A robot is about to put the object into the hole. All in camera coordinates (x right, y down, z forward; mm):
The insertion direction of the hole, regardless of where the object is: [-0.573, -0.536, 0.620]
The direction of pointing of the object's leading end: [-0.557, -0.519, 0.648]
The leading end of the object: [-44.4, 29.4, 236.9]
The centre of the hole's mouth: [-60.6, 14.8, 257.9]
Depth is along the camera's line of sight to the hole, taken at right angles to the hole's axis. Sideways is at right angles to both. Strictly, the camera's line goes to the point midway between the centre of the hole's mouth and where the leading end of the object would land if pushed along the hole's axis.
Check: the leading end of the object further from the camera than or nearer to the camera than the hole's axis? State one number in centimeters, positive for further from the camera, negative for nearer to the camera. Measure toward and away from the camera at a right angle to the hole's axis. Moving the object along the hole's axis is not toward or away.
-0.30
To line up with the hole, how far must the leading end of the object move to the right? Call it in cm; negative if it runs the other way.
0.05
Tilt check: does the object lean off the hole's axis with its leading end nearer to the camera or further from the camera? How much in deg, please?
Further, 2°
